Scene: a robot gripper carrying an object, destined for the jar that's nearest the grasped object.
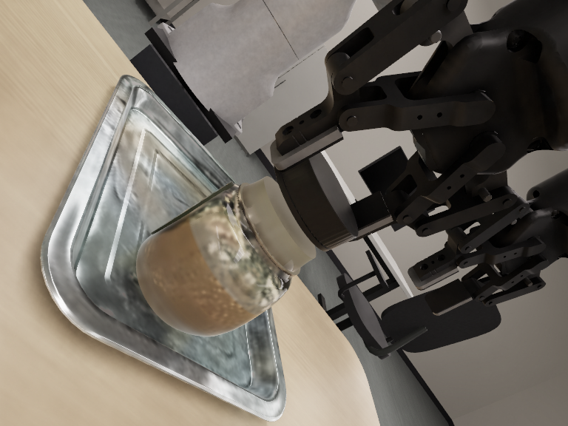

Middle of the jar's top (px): (291,216)
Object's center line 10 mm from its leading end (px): (318,194)
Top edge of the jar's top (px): (266,175)
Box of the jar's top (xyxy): [263, 175, 315, 258]
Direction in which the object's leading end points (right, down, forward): [-0.84, 0.44, 0.30]
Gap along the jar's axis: 10 mm
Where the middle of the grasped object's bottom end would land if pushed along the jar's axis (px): (289,210)
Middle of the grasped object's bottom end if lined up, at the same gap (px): (305,207)
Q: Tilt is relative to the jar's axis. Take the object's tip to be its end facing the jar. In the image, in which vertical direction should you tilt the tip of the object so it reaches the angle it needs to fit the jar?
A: Down
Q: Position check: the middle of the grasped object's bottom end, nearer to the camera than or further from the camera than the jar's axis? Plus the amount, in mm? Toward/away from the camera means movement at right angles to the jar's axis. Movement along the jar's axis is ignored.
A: Can't tell exactly from this view: somewhere between 0 mm and 12 mm further. I'd look again from closer, or from another side.
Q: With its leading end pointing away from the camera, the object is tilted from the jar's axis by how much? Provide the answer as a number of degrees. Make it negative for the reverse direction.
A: 5
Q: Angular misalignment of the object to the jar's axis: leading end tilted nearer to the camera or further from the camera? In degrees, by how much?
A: 5° further
